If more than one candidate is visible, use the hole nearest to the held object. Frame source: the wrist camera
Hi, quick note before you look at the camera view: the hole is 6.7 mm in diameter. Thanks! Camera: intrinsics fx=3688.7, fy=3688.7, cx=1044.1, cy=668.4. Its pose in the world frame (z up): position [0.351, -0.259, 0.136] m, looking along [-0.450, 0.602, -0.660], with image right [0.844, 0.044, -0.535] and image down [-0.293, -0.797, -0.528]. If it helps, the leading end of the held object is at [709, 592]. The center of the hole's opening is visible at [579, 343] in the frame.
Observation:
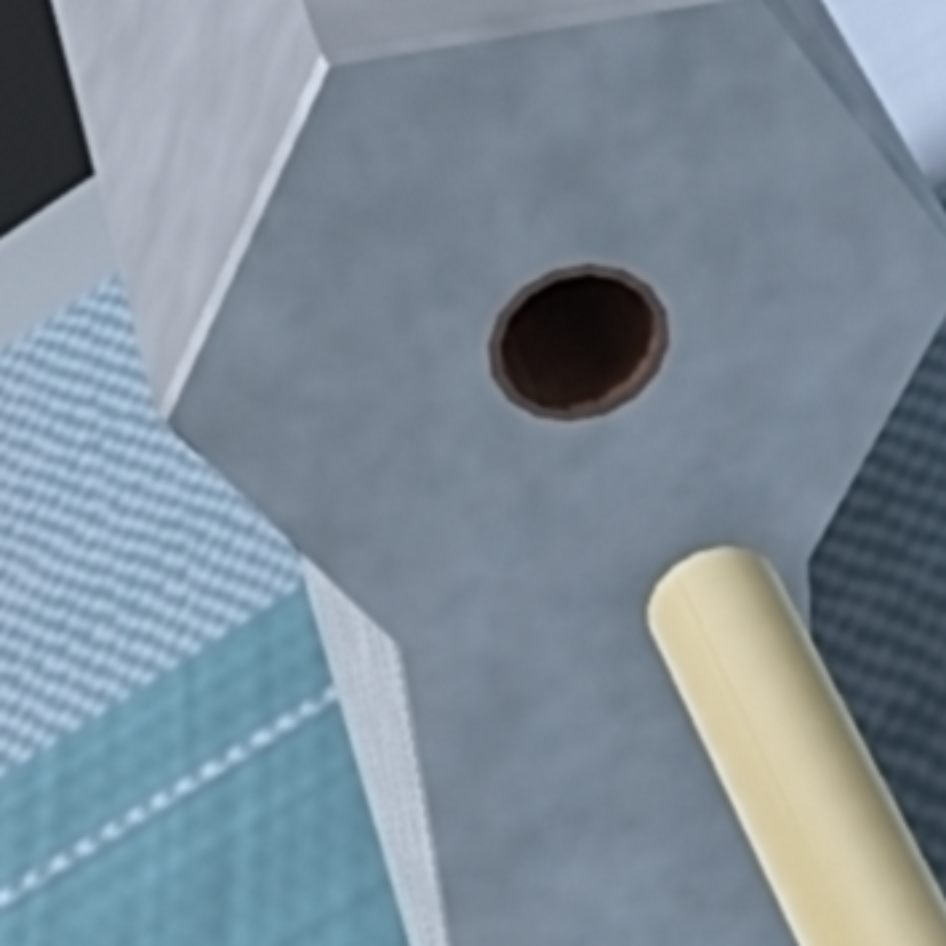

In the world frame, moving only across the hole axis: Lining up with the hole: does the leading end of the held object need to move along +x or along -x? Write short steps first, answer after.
Move right ≈ -0.9 mm, along [0.85, 0.40, -0.34]
Move to the far side ≈ 5.3 mm, along [-0.31, -0.14, -0.94]
x: -0.9 × 0.85 + 5.3 × -0.31 = -2.4 mm
Answer: -x

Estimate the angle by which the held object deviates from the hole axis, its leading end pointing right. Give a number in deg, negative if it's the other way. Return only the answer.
-2

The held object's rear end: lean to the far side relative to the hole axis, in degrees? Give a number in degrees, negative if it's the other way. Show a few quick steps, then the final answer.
Leading end at [709, 592]
10 mm back along its center line: [797, 771]
If it were straight, that would be at [781, 761]
The difference has a component of 16.3 px to the far side
At about 21.42 px/mm, that's 16.3 / 21.42 = 0.8 mm
Its rear end leans asin(0.8 / 10) = 5° that way, so its leading end points to the near side
Answer: 5

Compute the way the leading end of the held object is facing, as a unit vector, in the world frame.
[-0.43, 0.90, 0.08]

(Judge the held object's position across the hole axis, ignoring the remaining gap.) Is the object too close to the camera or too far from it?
Too close

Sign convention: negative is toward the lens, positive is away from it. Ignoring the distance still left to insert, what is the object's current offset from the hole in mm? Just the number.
-5.3

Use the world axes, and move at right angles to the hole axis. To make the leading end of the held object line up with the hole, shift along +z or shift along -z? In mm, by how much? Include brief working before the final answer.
Move right ≈ -0.9 mm, along [0.85, 0.40, -0.34]
Move to the far side ≈ 5.3 mm, along [-0.31, -0.14, -0.94]
z: -0.9 × -0.34 + 5.3 × -0.94 = -4.7 mm
Answer: -z, 4.7 mm

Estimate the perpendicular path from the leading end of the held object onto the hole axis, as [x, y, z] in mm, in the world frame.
[-2.4, -1.1, -4.7]
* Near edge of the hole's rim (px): [552, 281]
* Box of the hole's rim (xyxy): [499, 274, 657, 411]
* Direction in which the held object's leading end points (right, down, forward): [-0.37, -0.64, 0.68]
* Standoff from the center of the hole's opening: 25.1 mm
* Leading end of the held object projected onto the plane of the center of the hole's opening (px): [558, 238]
